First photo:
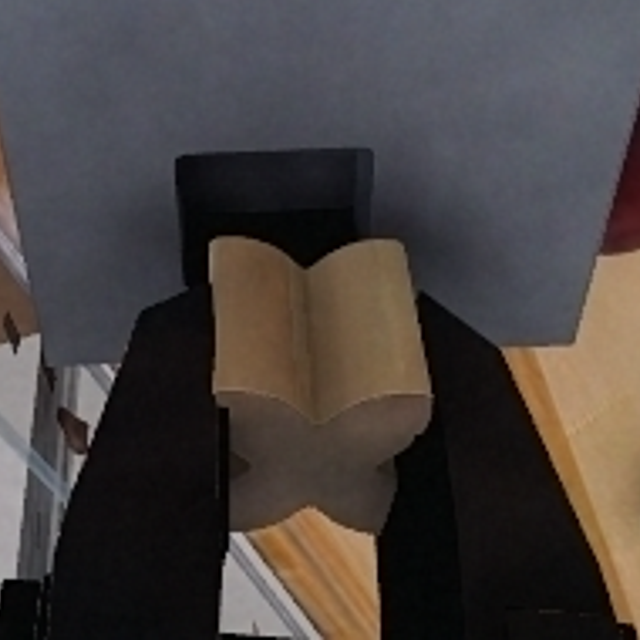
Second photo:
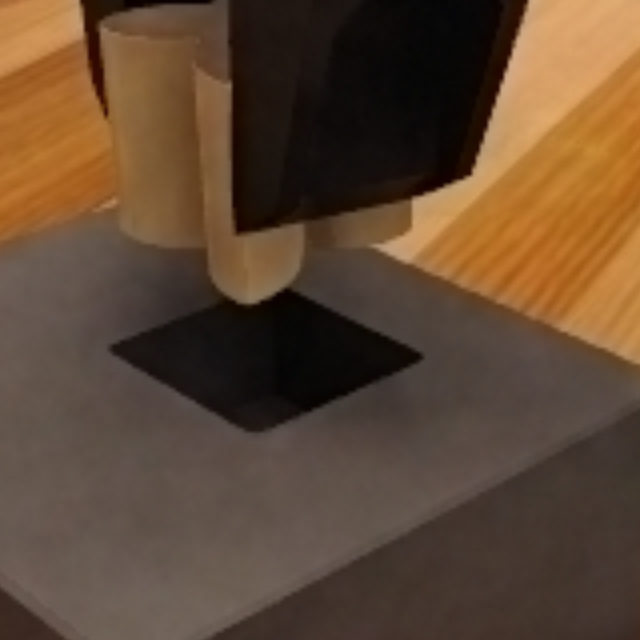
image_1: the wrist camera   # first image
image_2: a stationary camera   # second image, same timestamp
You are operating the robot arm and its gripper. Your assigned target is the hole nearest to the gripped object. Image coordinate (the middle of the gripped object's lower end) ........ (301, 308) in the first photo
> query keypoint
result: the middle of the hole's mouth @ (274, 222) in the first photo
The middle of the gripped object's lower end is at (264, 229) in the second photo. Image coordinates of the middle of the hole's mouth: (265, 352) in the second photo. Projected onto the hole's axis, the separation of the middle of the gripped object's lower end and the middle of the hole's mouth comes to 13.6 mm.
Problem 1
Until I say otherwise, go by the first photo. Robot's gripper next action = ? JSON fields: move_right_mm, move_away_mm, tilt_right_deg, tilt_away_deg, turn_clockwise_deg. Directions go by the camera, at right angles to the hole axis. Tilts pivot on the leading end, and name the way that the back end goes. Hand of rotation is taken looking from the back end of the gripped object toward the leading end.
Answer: {"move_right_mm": -2.5, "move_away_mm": -2.4, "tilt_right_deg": 1, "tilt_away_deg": 6, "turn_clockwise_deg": -3}
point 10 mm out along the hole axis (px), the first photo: (279, 277)
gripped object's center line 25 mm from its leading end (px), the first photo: (313, 464)
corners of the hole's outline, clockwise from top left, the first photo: (173, 154), (376, 146), (365, 283), (183, 290)
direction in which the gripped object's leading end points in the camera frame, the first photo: [0.00, -0.59, 0.81]
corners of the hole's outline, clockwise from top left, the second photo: (101, 347), (274, 281), (430, 357), (254, 436)
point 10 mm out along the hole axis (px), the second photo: (265, 271)
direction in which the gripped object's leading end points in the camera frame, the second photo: [0.06, 0.90, 0.43]
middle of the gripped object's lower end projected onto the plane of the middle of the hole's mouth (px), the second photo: (264, 338)
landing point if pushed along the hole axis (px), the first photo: (293, 232)
